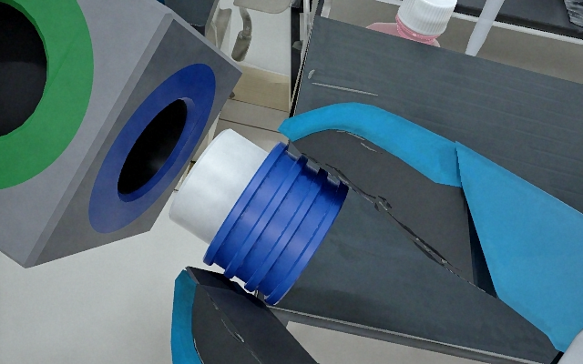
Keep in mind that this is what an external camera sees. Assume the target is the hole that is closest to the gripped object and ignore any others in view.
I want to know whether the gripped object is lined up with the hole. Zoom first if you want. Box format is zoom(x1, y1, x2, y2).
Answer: zoom(20, 0, 350, 330)
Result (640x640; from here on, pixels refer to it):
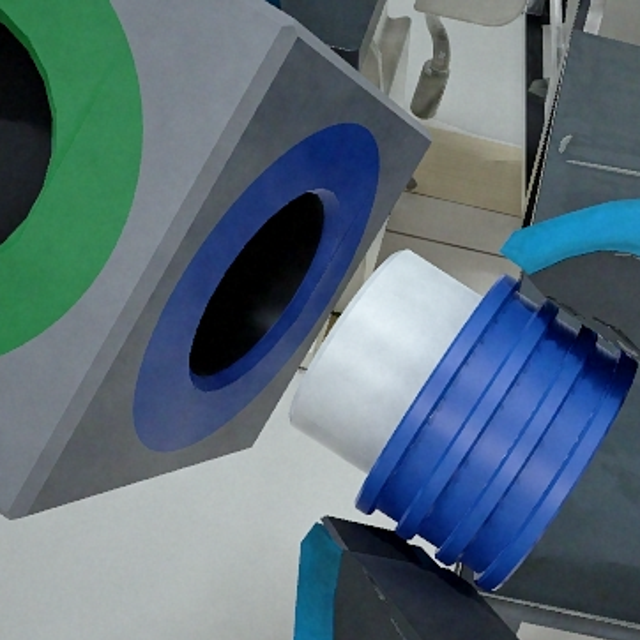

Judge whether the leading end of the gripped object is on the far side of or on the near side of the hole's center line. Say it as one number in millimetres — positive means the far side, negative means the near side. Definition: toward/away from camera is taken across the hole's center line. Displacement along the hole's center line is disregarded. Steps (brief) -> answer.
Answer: Leading end at (347, 334), hole at (268, 291)
Gap along the axis ≈ 13.9 mm
Pushed straight in, it lands at (272, 287)
Its miss has a component of 0.4 px to the far side
Scale that way ≈ 2.3 px/mm
Offset = 0.4 / 2.3 = 0.2 mm
Final answer: 0.2

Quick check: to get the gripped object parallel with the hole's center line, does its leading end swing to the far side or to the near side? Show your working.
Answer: If it were straight, the gripped object would be seen about 75° from end-on
It's seen about 82° from end-on
Its tail end leans 82 - 75 = 7° to the far side, so its leading end points to the near side
Final answer: Far side

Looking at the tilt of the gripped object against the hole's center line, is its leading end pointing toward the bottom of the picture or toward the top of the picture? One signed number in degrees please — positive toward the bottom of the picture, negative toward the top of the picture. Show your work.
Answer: Leading end at (347, 334)
30 mm back along its center line: (513, 441)
If it were straight, that would be at (513, 440)
The difference has a component of 0.6 px toward the bottom of the picture
At about 6.66 px/mm, that's 0.6 / 6.66 = 0.1 mm
Its tail end leans asin(0.1 / 30) = 0° that way
Final answer: 0
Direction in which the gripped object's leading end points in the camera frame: [-0.84, -0.54, -0.02]
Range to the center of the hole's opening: 15.5 cm
